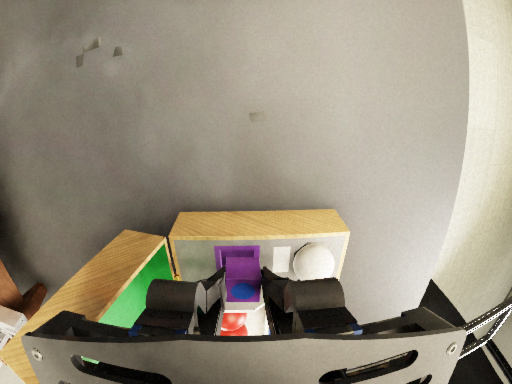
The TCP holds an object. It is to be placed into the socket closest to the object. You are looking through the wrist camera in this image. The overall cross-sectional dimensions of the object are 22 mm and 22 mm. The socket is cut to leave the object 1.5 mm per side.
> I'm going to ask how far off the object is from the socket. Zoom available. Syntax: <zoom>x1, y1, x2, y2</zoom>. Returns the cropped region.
<zoom>190, 210, 290, 310</zoom>
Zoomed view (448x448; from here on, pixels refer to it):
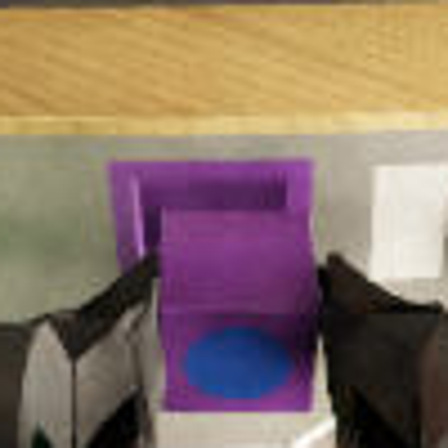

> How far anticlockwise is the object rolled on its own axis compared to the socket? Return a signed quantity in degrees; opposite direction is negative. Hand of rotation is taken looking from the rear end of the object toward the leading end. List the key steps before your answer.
Across its leading end, its midline runs from [165, 262] to [307, 263]
Matched to the socket, that would run from [165, 263] to [307, 262]
So it's rolled about 1° clockwise
Answer: -1

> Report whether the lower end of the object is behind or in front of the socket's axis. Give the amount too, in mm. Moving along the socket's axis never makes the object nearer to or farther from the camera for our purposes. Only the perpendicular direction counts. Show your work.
Leading end at [236, 263], socket at [213, 239]
Gap along the axis ≈ 9.6 mm
Pushed straight in, it lands at [236, 225]
Its miss has a component of 14.0 px toward the viewer
Scale that way ≈ 4.72 px/mm
Offset = 14.0 / 4.72 = 3.0 mm
Answer: In front, 3.0 mm
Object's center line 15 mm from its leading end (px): [237, 330]
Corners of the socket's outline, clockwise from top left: [131, 177], [292, 177], [290, 294], [140, 294]
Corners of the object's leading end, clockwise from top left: [163, 207], [311, 208], [304, 314], [166, 313]
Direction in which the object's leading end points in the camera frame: [-0.05, -0.39, 0.92]
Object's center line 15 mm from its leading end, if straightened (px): [236, 330]
